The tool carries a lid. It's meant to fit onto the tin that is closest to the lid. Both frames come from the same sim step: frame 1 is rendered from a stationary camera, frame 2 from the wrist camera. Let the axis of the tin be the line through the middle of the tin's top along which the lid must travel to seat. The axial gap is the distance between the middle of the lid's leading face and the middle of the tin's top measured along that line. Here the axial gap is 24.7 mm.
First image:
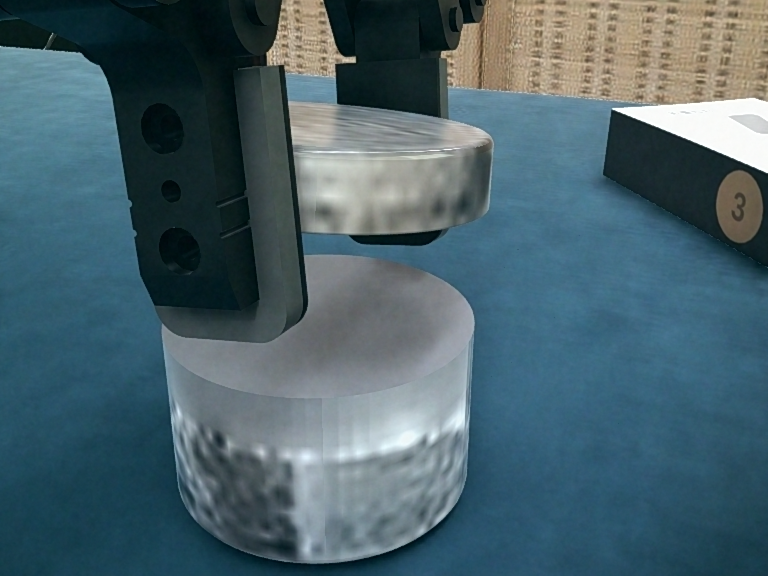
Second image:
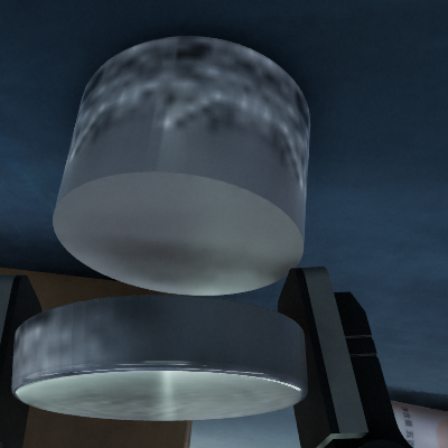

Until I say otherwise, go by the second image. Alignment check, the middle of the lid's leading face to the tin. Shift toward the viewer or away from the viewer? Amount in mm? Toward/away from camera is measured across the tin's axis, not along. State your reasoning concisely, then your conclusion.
The second image: leading end at (156, 345), tin at (173, 246)
The first image: leading end at (314, 191), tin at (319, 315)
Let g be the gap along the axis, d the offset away from the second image's camera, and s the offset to the right in the second image
s ≈ -0.4 mm
In the second image it looks 21.9 mm out along the axis: 0.89 g + 0.46 d = 21.9
In the first image it looks -0.3 mm across the axis (right is positive): 0.86 d + 0.51 s = -0.3
Solving: g = 24.7 mm, d = -0.1 mm
Answer: 0.1 mm away
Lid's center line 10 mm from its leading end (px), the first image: (317, 134)
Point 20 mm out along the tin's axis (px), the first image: (316, 215)
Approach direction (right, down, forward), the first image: [-0.01, 0.90, 0.43]
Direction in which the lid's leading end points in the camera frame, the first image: [-0.08, 0.95, 0.30]
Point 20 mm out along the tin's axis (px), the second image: (161, 326)
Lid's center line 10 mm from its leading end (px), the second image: (157, 391)
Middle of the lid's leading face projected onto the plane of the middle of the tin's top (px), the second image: (171, 246)
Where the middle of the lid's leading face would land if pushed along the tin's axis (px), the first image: (318, 316)
